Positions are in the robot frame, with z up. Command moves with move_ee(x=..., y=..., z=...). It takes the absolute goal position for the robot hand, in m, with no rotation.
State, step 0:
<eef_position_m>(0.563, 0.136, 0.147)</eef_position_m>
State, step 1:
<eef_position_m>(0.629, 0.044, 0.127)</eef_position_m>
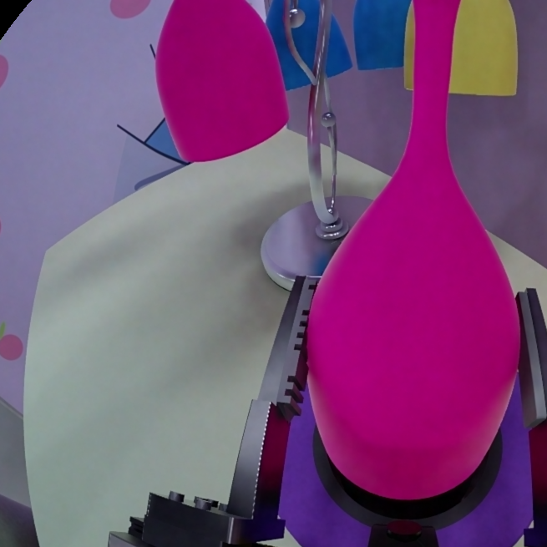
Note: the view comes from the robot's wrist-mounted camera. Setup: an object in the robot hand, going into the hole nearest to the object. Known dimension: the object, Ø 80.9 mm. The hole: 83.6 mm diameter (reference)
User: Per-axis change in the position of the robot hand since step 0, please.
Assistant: (0.066, -0.092, -0.020)
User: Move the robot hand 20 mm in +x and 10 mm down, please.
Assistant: move_ee(x=0.649, y=0.044, z=0.117)
